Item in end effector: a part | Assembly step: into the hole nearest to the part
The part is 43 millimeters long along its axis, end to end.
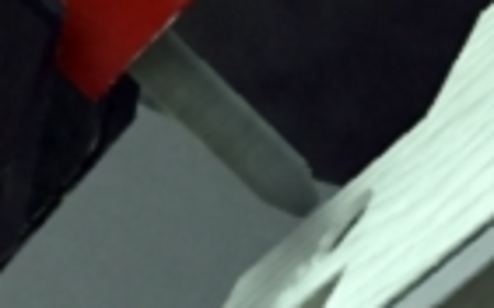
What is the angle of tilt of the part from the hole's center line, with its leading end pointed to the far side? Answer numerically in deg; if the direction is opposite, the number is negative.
-7
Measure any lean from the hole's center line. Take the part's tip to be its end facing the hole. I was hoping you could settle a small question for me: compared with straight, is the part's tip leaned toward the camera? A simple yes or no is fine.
Yes
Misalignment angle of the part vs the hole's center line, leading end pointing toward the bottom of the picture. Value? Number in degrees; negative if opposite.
5
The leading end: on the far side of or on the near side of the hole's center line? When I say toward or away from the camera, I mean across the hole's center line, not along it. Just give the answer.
far side
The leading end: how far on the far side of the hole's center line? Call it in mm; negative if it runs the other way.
10.2
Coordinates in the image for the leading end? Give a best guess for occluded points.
x=312, y=209
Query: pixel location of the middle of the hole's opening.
x=342, y=226
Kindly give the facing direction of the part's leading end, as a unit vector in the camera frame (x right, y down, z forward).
[0.72, 0.69, 0.11]
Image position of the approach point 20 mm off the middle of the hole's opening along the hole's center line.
x=183, y=97
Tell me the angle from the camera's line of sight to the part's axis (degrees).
87
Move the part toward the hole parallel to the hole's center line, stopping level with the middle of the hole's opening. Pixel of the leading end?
x=324, y=219
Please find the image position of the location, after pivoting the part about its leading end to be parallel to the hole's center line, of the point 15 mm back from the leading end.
x=196, y=115
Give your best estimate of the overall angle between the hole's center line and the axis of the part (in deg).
9
